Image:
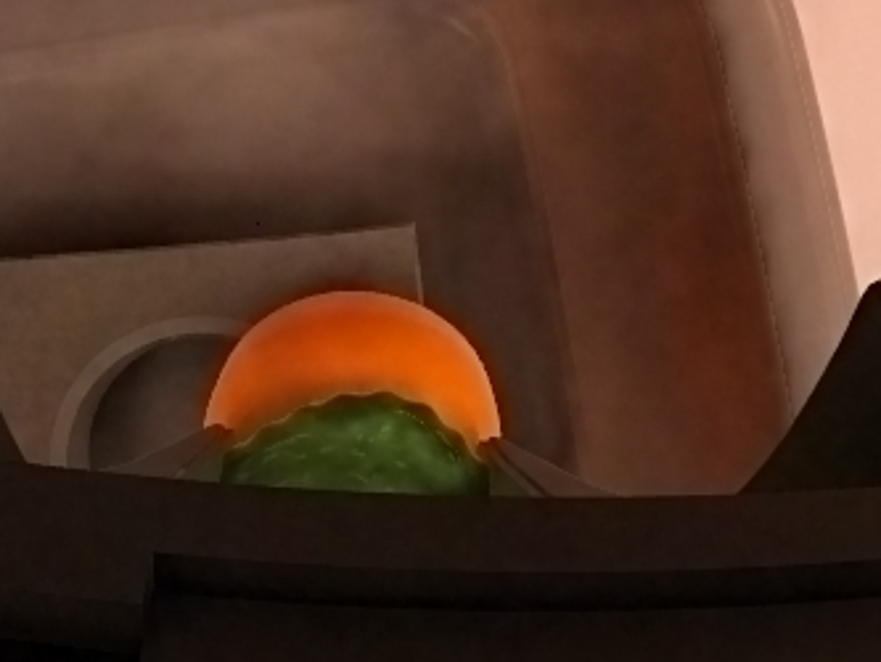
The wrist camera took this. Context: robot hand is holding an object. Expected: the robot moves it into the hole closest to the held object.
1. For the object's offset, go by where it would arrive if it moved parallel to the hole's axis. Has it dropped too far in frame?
No
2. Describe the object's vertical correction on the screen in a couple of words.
Move it down
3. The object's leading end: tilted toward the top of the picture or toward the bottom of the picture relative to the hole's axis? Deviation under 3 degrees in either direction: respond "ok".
Up
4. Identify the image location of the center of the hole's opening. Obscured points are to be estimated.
(201, 467)
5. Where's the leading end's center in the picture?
(353, 419)
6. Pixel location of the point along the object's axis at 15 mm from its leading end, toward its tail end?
(350, 456)
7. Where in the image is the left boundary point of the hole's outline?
(65, 462)
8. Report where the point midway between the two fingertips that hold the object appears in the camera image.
(345, 460)
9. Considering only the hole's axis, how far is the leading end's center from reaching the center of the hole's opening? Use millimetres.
Hard to tell when looking along the axis: about 0 to 16 mm. A side view would settle it.
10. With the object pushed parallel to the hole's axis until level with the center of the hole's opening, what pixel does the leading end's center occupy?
(353, 416)
